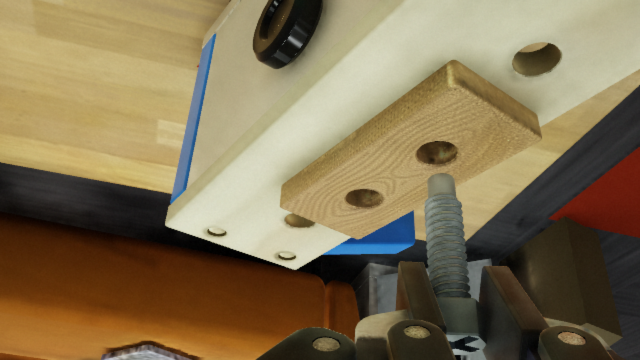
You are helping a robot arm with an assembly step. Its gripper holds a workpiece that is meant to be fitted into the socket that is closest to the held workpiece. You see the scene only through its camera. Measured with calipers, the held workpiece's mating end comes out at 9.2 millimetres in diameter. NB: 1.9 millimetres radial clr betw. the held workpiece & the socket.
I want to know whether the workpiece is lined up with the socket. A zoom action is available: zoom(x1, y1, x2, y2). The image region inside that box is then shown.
zoom(350, 90, 550, 290)
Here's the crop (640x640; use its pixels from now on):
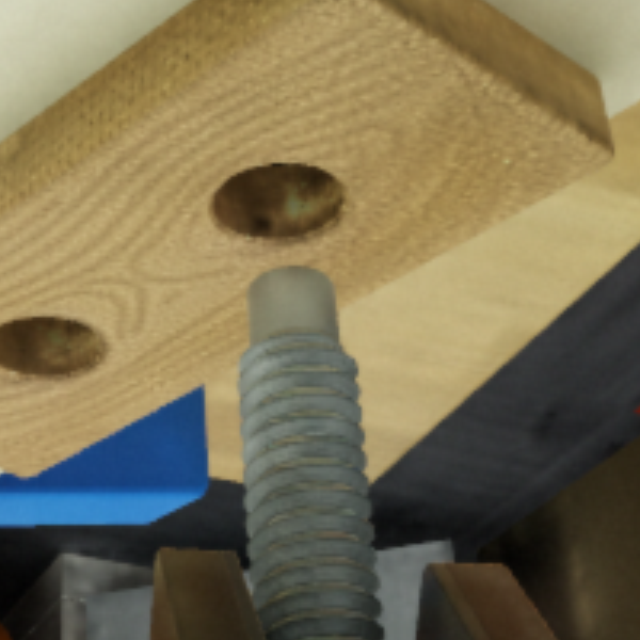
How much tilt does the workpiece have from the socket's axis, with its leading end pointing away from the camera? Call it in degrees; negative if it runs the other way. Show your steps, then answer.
If it were straight, the workpiece would be seen about 57° from end-on
It's seen about 57° from end-on
Its back end leans 57 - 57 = 0°
Final answer: 0
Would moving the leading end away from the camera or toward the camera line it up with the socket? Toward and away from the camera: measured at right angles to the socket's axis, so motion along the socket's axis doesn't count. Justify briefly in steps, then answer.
Leading end at (290, 287), socket at (278, 205)
Gap along the axis ≈ 11.2 mm
Pushed straight in, it lands at (282, 194)
Its miss has a component of 10.7 px toward the camera
Scale that way ≈ 5.83 px/mm
Offset = 10.7 / 5.83 = 1.8 mm
Final answer: away
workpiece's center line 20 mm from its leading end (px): (304, 469)
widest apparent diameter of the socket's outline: 133 px
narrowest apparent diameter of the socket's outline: 76 px
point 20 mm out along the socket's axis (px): (293, 374)
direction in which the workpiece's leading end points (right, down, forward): [0.04, -0.83, 0.55]
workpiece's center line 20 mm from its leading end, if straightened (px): (306, 469)
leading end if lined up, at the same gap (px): (286, 297)
